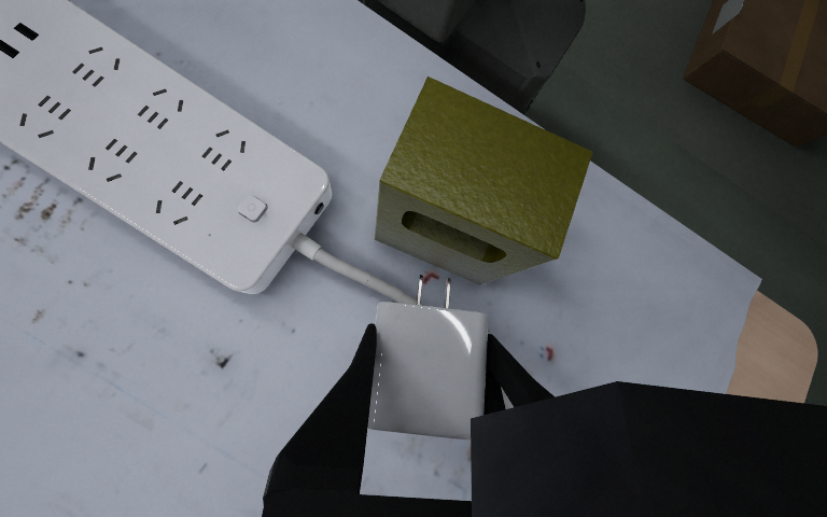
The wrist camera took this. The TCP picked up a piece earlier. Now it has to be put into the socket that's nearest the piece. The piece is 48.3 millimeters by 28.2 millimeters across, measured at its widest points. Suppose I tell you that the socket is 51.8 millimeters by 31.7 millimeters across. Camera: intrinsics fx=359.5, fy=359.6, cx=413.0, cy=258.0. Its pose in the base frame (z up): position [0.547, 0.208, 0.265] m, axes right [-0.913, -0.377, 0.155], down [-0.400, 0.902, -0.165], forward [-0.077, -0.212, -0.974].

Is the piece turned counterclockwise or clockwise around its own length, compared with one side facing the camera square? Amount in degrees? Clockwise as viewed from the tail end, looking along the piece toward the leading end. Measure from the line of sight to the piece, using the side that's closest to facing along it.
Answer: Clockwise, 5 degrees
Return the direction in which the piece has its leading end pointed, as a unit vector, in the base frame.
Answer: [0.26, -0.96, -0.11]
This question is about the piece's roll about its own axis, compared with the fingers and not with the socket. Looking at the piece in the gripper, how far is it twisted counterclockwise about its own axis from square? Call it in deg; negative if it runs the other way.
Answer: +8
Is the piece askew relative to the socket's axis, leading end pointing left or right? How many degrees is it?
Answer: Left, 16 degrees
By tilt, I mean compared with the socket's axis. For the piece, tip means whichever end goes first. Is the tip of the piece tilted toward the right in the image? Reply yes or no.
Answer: no
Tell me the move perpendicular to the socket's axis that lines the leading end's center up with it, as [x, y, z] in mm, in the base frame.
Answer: [-1.3, 0.0, -3.7]
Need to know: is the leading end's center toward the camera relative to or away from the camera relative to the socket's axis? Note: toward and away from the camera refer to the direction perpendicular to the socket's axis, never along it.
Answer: Toward
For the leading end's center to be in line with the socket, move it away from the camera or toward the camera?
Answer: Away
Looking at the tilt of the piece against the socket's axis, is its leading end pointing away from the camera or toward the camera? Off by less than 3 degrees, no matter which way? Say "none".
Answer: Away
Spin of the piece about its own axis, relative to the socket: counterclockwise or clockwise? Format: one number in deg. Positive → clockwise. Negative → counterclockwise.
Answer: -6
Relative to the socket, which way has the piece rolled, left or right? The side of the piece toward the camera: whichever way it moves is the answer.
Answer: Left
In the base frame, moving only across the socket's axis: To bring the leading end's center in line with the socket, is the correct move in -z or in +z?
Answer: -z
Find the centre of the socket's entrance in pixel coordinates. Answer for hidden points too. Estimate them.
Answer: (451, 238)
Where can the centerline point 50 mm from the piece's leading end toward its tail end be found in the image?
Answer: (424, 392)
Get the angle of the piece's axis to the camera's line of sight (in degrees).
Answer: 76 degrees
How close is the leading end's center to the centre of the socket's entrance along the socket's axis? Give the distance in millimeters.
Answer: 21.2 mm
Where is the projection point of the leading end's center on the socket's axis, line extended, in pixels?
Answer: (435, 278)
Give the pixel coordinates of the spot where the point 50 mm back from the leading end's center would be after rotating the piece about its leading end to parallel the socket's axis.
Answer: (392, 383)
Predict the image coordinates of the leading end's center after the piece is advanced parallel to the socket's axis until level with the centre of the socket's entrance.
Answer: (451, 236)
